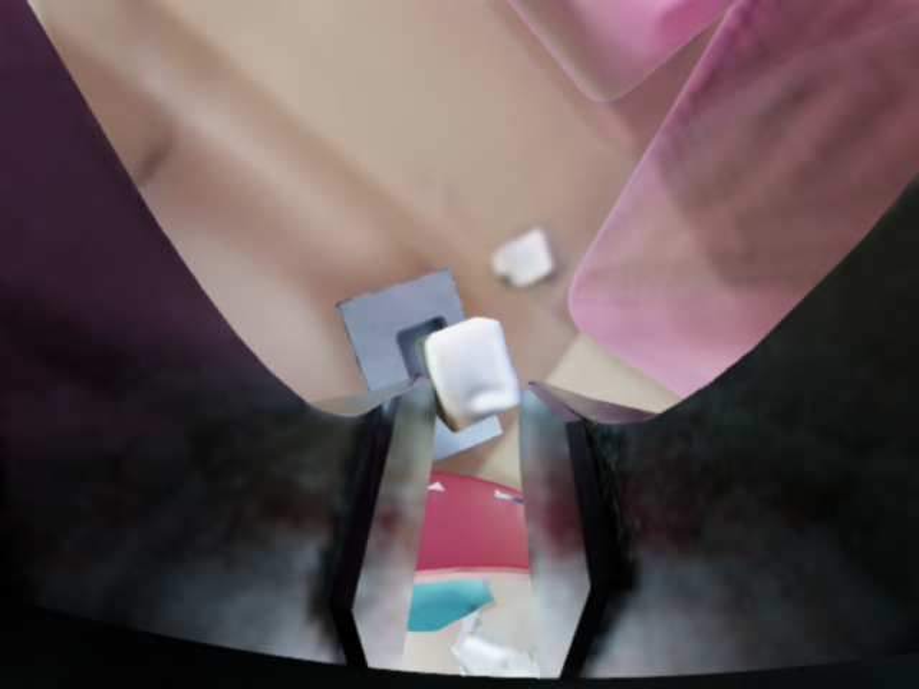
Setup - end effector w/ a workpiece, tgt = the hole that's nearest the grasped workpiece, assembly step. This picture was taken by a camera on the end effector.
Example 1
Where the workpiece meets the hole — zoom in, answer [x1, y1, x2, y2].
[350, 240, 560, 450]
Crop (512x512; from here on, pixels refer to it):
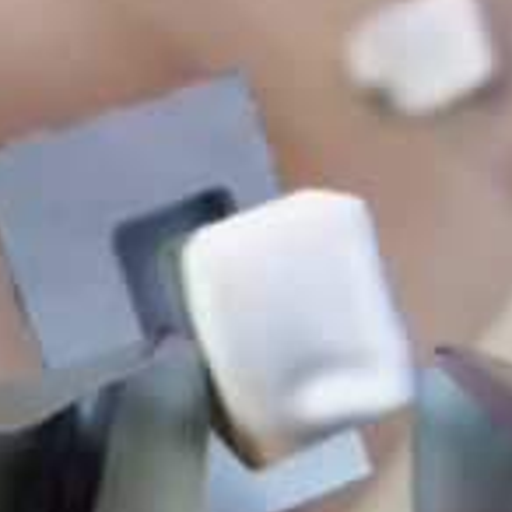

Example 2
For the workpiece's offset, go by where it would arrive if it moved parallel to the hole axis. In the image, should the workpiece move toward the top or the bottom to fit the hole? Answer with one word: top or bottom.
bottom

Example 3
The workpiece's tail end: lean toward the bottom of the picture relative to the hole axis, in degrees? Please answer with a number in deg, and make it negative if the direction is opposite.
0

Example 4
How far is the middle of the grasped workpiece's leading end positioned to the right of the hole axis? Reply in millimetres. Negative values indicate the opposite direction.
-3.4
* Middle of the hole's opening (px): (191, 275)
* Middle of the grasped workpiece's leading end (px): (268, 313)
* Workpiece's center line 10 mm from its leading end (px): (293, 326)
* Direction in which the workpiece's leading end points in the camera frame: [-0.25, -0.08, 0.97]
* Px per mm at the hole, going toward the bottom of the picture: 6.5
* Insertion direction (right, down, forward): [-0.25, -0.08, 0.96]
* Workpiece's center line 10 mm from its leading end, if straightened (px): (294, 326)
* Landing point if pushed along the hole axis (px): (170, 265)
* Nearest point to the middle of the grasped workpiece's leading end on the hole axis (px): (298, 328)
